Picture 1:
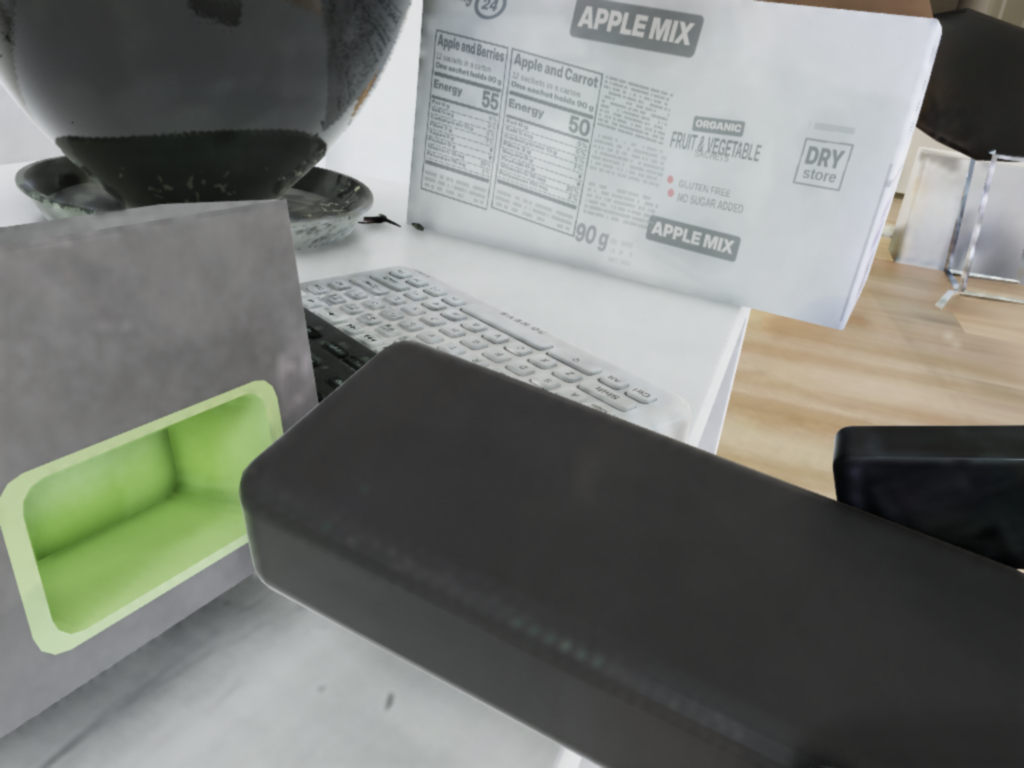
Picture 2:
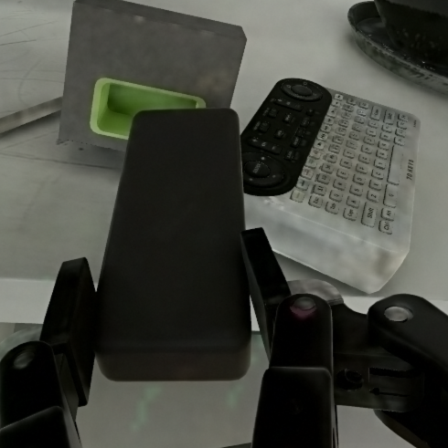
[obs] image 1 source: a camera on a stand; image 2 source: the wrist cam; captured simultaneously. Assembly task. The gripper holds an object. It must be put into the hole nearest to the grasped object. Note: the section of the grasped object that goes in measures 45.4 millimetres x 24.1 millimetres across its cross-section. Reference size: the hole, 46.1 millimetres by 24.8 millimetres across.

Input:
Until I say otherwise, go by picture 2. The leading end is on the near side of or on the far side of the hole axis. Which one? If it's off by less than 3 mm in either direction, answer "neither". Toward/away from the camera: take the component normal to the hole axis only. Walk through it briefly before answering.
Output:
Picture 2: leading end at (187, 126), hole at (147, 115)
Picture 1: leading end at (323, 445), hole at (171, 501)
Let g be the gap along the axis, d the offset away from picture 2's camera, and s the offset to the right in picture 2
s ≈ 18.7 mm
In picture 2 it looks -0.3 mm out along the axis: 0.35 g + 0.93 d - 0.11 s = -0.3
In picture 1 it looks 20.8 mm out along the axis: 0.65 g + 0.43 d + 0.62 s = 20.8
Solving: g = 17.2 mm, d = -4.6 mm
Answer: near side

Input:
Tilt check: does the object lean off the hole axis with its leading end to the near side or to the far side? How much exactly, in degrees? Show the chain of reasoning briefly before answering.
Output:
If it were straight, the object would be seen about 21° from end-on
It's seen about 38° from end-on
Its rear end leans 38 - 21 = 17° to the far side, so its leading end points to the near side
Answer: near side, 17°

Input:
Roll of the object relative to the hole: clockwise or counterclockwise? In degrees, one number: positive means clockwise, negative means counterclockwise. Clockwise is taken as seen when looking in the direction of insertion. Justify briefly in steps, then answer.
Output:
Across its leading end, its midline runs from (141, 128) to (233, 125)
Matched to the hole, that would run from (141, 118) to (232, 135)
So it's rolled about 15° counterclockwise
Answer: -15

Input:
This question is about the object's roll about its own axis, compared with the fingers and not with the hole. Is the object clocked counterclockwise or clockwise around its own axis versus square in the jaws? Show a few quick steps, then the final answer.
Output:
Across its leading end, its midline runs from (141, 128) to (233, 125)
Square in the fingers, that would run from (141, 130) to (233, 123)
So it's rolled about 3° clockwise
Answer: clockwise
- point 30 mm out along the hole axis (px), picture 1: (310, 531)
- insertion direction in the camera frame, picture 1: [-0.87, -0.08, 0.49]
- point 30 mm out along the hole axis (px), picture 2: (140, 139)
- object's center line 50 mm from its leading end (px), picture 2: (181, 210)
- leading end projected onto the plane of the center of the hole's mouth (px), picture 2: (188, 114)
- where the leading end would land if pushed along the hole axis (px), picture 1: (251, 434)

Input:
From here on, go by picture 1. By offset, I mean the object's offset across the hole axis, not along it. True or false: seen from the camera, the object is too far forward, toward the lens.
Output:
False

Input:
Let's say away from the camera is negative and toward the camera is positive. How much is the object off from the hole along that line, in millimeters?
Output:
-13.7 mm

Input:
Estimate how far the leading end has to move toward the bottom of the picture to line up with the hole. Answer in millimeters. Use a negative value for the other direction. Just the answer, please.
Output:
+13.5

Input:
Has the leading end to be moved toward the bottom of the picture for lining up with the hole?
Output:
yes

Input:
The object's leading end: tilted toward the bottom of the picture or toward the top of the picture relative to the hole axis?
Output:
up
